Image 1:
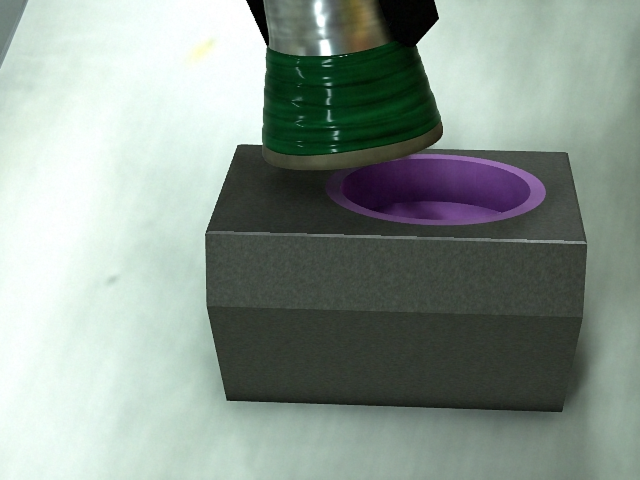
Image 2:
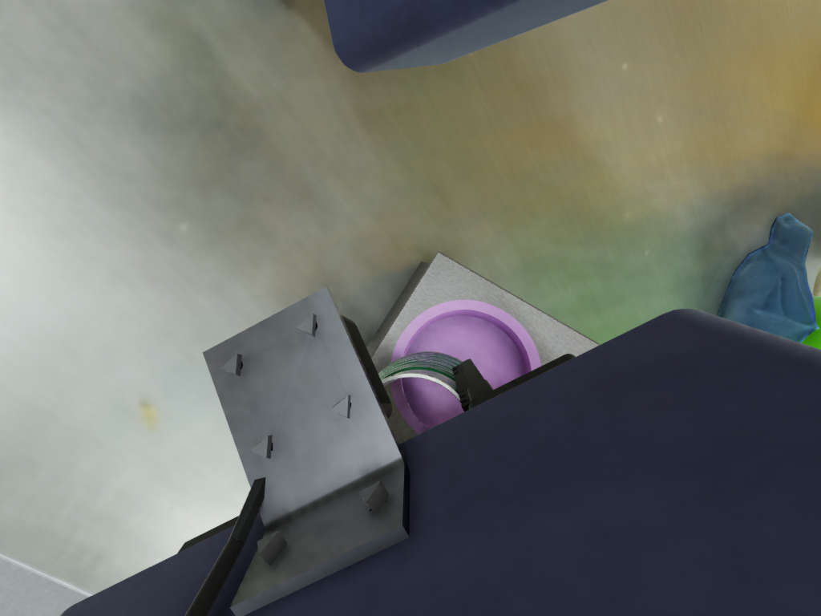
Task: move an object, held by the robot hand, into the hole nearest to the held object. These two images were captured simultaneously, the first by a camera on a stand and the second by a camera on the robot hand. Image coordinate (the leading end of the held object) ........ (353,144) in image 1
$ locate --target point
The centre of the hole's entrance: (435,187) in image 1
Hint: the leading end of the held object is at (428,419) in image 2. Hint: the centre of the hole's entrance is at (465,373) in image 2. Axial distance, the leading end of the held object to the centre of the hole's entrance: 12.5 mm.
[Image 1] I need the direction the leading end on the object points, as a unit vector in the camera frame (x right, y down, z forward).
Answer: [0.14, 0.94, 0.30]
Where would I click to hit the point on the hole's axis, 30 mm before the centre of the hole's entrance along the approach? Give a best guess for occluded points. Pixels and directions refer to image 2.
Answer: (471,368)
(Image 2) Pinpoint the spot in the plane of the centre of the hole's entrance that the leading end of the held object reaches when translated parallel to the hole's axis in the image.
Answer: (428,419)
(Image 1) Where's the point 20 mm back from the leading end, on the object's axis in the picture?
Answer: (344,82)
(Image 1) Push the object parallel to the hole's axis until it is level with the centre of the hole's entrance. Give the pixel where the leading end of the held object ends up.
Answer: (352,181)
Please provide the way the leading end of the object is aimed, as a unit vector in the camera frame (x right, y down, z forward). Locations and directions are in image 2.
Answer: [0.14, 0.10, 0.99]
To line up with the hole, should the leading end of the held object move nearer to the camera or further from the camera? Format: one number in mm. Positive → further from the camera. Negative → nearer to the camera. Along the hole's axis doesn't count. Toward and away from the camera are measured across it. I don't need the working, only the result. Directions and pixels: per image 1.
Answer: -4.4
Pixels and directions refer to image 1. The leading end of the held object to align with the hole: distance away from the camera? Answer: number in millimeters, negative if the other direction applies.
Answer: -4.4
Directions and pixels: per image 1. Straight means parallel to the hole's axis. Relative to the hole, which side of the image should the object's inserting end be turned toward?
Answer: Left
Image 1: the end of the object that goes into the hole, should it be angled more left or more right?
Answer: left
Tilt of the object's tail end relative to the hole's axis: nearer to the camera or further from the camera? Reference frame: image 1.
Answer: further
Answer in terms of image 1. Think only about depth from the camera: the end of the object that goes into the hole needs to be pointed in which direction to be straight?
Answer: Away from the camera
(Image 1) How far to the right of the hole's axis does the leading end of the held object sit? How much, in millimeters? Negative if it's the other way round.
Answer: -26.2
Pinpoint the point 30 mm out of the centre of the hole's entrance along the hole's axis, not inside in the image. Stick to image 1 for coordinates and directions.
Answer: (438,95)
